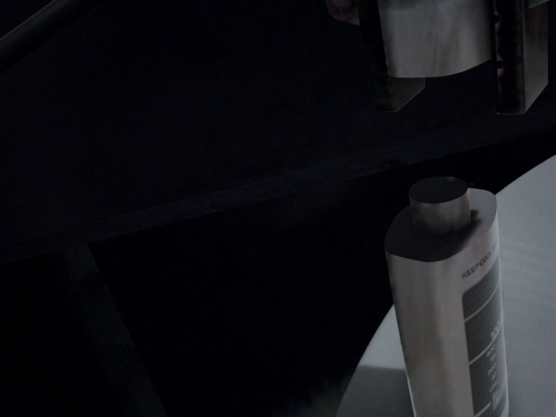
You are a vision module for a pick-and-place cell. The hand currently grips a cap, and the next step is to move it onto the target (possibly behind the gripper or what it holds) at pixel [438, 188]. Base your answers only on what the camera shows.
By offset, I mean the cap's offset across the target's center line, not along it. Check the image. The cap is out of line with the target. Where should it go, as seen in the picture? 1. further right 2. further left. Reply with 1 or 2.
2
